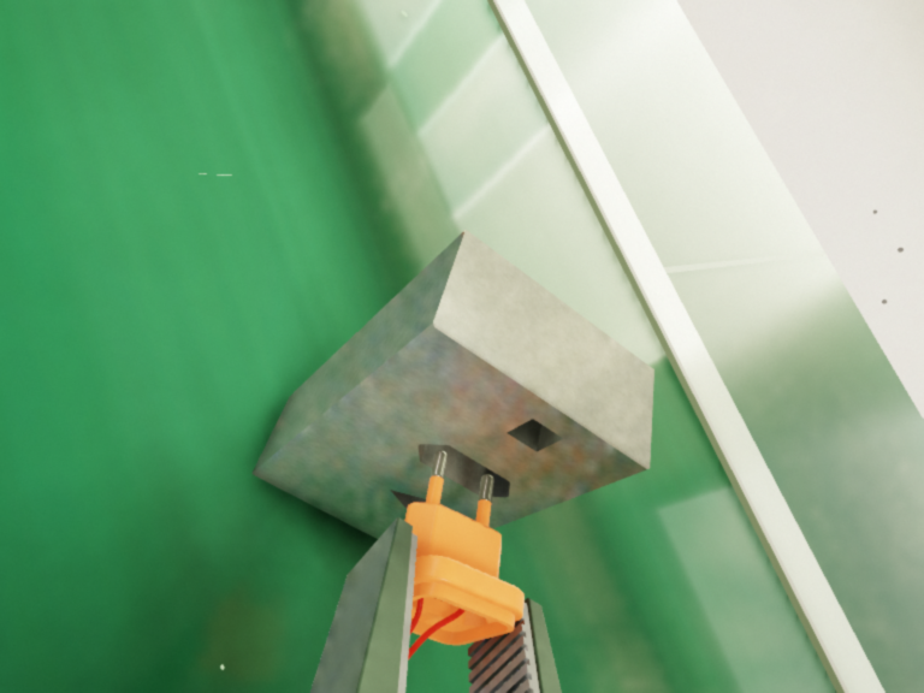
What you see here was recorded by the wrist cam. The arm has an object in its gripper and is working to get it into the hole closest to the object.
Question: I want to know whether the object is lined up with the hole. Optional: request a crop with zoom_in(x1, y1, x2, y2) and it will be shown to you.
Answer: zoom_in(270, 303, 660, 693)
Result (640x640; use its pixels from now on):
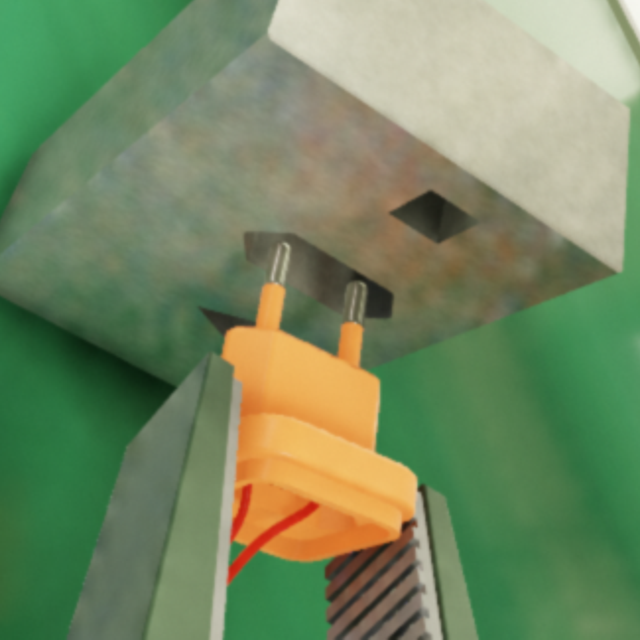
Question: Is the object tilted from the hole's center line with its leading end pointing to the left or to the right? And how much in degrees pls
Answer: Left, 5 degrees
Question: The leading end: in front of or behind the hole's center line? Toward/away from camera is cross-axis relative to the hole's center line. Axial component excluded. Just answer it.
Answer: In front
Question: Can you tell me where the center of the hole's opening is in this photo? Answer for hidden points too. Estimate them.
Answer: (319, 276)
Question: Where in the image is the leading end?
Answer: (320, 264)
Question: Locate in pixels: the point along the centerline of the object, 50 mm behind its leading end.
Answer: (278, 550)
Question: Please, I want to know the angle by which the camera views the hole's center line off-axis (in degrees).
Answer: 61 degrees
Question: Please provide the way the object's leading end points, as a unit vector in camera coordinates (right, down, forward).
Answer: [0.13, -0.75, 0.64]
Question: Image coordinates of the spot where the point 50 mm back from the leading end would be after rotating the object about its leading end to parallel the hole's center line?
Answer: (248, 543)
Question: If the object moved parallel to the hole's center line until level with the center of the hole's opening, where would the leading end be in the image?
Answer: (321, 258)
